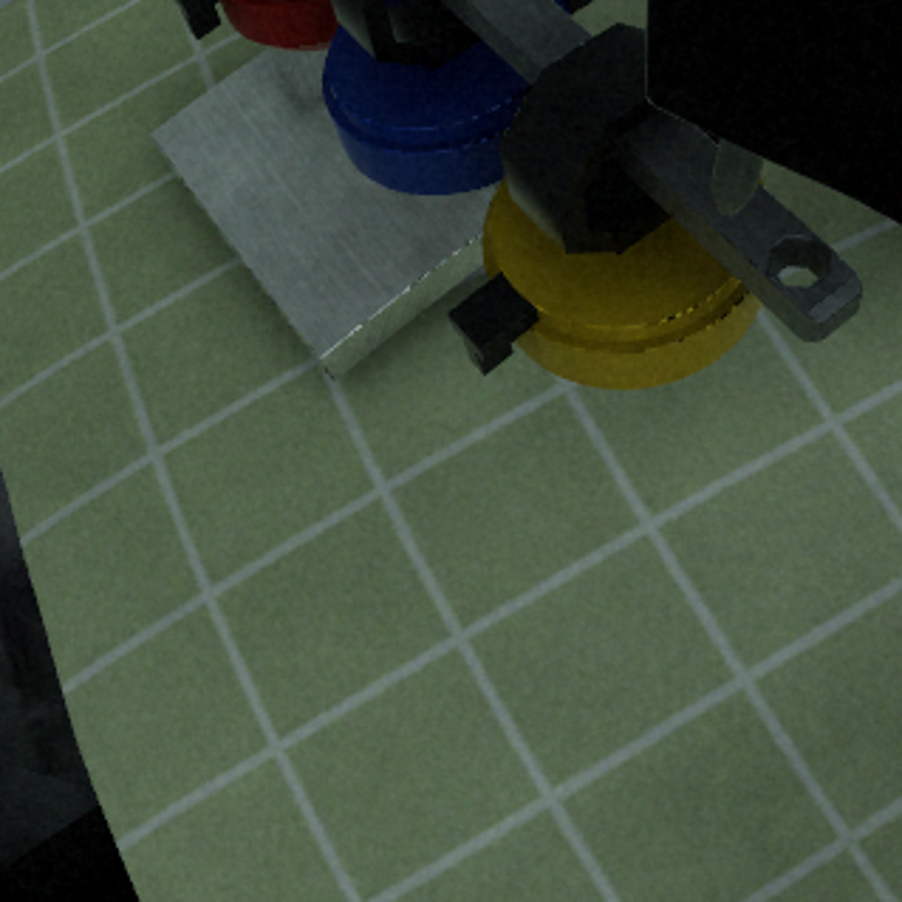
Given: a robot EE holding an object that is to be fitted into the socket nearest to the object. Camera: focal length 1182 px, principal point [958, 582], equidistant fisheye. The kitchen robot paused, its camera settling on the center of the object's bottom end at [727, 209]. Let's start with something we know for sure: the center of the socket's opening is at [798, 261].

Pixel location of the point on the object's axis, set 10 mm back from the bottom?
[740, 158]
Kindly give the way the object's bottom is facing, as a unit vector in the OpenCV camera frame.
[-0.30, 0.28, 0.91]
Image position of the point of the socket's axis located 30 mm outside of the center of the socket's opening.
[818, 103]
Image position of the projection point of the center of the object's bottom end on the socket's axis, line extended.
[803, 219]
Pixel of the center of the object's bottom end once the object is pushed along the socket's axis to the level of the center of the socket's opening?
[726, 251]
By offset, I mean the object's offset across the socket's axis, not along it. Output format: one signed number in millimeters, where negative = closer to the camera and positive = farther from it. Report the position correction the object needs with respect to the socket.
-0.9
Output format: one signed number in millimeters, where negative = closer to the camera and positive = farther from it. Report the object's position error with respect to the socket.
0.9
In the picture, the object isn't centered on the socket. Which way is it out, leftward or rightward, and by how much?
Leftward, 8.9 mm
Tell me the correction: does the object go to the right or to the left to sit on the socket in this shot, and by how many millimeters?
To the right, 8.9 millimeters
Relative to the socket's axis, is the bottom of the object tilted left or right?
left
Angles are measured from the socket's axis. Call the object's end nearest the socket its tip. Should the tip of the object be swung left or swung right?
It should be swung right.
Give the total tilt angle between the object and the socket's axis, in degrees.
7
